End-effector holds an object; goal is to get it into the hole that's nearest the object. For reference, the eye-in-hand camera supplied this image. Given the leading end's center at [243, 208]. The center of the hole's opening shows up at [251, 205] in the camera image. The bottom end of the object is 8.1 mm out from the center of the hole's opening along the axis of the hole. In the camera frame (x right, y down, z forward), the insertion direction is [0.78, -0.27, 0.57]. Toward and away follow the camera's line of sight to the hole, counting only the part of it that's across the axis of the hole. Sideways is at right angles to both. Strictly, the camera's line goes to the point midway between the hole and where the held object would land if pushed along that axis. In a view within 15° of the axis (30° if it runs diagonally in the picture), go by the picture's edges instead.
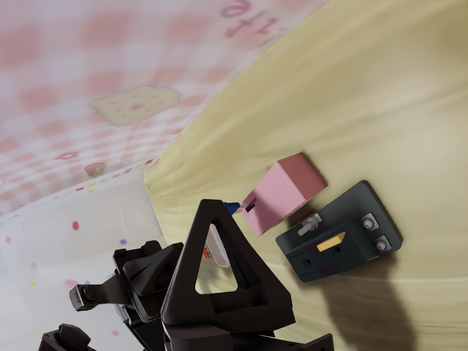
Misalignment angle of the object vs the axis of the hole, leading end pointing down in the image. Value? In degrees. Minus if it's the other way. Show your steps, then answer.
Leading end at [243, 208]
10 mm back along its center line: [230, 209]
If it were straight, that would be at [232, 214]
The difference has a component of 4.5 px up in the image
At about 1.44 px/mm, that's 4.5 / 1.44 = 3.1 mm
Its back end leans asin(3.1 / 10) = 18° that way, so its leading end points down in the image
=> 18
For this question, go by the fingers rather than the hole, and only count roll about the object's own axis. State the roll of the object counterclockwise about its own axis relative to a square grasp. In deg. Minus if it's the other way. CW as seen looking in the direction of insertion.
1
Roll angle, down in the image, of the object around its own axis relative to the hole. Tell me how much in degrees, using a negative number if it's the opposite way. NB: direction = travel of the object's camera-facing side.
1
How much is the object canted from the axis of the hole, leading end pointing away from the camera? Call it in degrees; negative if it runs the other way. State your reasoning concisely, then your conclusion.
Leading end at [243, 208]
10 mm back along its center line: [230, 209]
If it were straight, that would be at [232, 214]
The difference has a component of 0.4 px away from the camera
At about 0.73 px/mm, that's 0.4 / 0.73 = 0.5 mm
Its back end leans asin(0.5 / 10) = 3° that way, so its leading end points towards the camera
=> -3
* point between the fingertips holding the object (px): [211, 200]
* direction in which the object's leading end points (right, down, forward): [0.90, 0.00, 0.44]
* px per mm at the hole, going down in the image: 1.3
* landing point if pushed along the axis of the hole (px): [251, 204]
